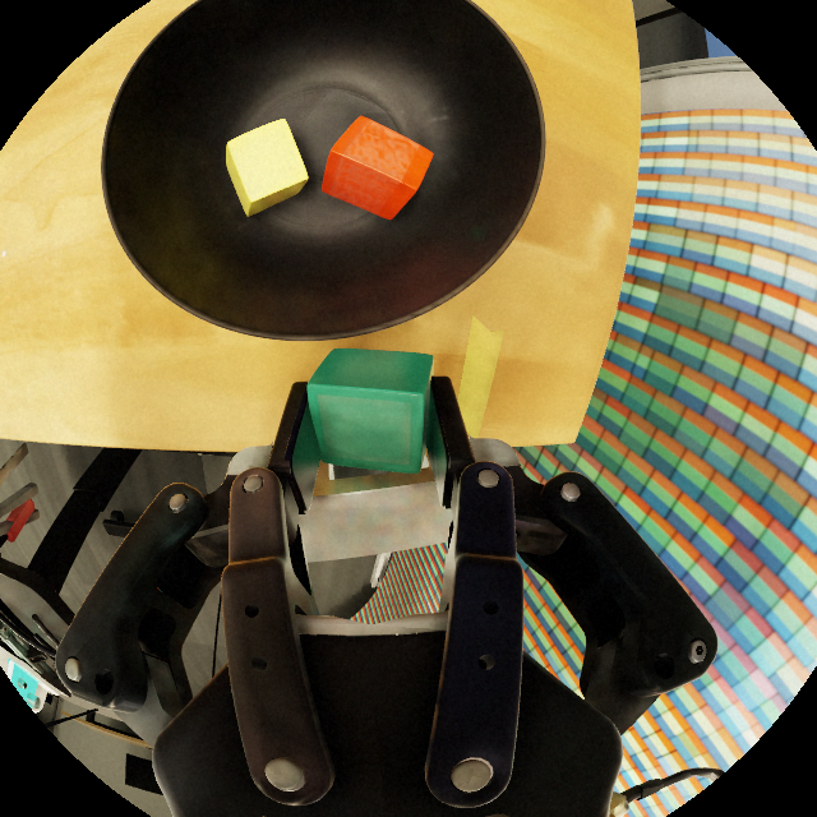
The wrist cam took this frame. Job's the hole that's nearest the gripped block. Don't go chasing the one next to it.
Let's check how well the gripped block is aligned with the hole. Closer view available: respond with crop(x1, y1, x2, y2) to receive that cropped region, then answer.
crop(290, 310, 500, 520)
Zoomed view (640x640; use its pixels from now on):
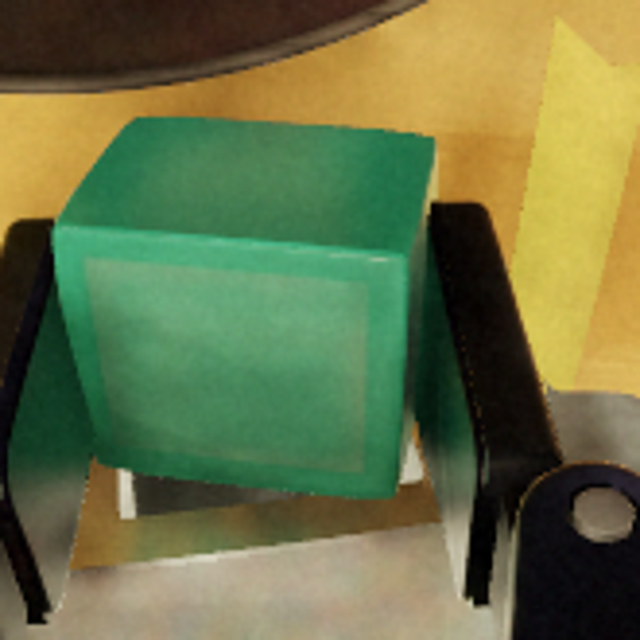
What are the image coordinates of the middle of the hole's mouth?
(266,437)
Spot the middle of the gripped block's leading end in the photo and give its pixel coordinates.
(266,423)
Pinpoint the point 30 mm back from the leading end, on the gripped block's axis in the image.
(261,202)
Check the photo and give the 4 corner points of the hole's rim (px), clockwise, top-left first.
(114,399), (384,370), (439,478), (120,518)
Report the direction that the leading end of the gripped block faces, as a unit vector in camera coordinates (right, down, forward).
[-0.04, 0.80, 0.60]
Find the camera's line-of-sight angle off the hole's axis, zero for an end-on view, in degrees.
55°
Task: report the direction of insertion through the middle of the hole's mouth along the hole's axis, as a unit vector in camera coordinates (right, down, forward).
[-0.01, 0.89, 0.45]
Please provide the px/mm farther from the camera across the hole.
4.6
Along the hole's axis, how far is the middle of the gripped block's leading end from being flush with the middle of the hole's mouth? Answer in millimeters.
4.4 mm
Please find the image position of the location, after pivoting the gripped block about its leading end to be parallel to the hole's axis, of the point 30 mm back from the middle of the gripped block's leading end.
(257,181)
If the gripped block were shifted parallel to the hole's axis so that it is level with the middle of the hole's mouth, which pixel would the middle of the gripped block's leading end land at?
(267,453)
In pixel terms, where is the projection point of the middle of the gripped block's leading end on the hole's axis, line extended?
(264,407)
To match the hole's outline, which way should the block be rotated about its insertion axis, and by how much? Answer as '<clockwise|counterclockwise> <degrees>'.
counterclockwise 19
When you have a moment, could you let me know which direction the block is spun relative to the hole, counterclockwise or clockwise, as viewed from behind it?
Clockwise
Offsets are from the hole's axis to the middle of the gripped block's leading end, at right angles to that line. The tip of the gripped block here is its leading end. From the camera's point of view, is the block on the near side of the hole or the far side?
The near side.
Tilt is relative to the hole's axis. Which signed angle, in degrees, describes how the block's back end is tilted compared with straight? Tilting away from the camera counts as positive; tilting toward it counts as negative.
-10°
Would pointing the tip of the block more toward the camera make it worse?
No
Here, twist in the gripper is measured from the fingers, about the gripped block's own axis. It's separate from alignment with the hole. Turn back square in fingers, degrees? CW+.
-10°
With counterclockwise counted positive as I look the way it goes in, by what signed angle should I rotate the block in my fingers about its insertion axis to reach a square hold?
10°
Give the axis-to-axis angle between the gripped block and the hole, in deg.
10°
